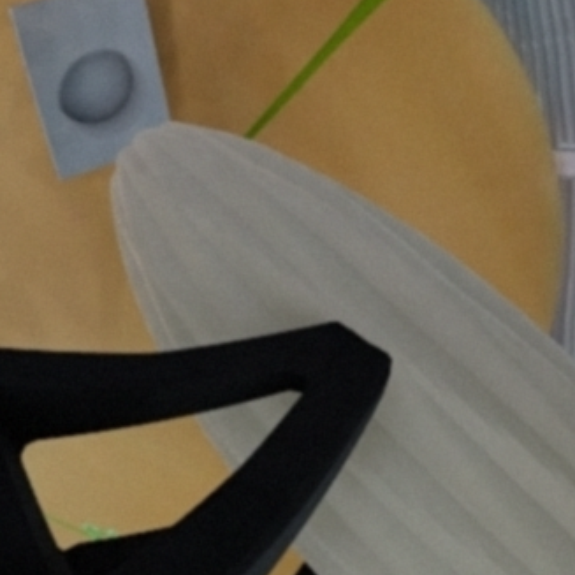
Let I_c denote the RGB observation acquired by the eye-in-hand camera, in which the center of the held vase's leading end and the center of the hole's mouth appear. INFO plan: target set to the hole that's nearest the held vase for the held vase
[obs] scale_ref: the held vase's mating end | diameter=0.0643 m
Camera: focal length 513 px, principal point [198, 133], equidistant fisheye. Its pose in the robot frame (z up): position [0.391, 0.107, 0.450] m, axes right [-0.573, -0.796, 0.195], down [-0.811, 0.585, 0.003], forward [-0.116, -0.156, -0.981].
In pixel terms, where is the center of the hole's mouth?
[103, 94]

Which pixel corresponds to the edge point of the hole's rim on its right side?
[147, 90]

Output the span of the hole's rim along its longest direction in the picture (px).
92

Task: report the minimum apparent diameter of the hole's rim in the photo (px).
86

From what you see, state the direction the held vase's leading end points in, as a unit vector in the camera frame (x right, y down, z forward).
[-0.39, -0.29, 0.87]

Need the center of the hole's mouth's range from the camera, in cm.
36.7 cm

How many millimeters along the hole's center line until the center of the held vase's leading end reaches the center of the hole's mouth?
Unclear at this size: about 138 to 176 mm. A closer look would help.

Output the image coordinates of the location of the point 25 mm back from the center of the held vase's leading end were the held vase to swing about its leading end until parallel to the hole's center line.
[187, 199]

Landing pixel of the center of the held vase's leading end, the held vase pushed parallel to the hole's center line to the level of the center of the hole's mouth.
[93, 95]

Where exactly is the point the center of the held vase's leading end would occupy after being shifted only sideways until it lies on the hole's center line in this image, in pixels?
[181, 174]

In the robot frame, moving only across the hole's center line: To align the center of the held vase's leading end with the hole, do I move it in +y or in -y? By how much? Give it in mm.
6.0 mm -y

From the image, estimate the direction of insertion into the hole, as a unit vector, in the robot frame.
[0.36, 0.00, -0.93]

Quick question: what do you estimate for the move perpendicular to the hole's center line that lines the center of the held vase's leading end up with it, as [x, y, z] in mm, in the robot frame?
[-3.8, -6.0, -1.5]

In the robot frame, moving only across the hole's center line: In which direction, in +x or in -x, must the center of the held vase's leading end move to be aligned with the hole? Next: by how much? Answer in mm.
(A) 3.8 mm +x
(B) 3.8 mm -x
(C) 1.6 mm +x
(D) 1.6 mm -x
B
